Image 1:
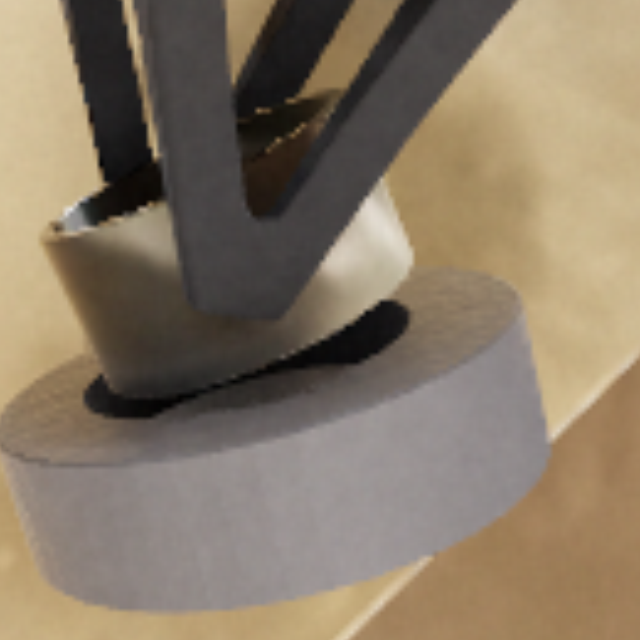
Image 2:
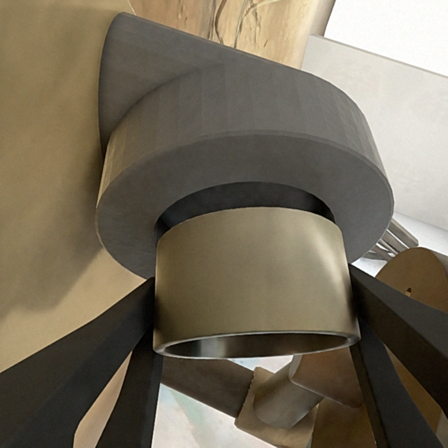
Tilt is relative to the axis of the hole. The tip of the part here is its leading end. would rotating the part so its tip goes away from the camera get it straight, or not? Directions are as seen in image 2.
yes

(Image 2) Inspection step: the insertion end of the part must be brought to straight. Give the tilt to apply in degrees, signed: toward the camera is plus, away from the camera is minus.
-9°

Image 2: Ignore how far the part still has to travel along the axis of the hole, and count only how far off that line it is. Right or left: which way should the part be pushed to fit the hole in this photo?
It should be pushed to the left.

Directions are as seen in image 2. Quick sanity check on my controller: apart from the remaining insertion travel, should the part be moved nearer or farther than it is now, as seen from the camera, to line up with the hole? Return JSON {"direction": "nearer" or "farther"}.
{"direction": "farther"}
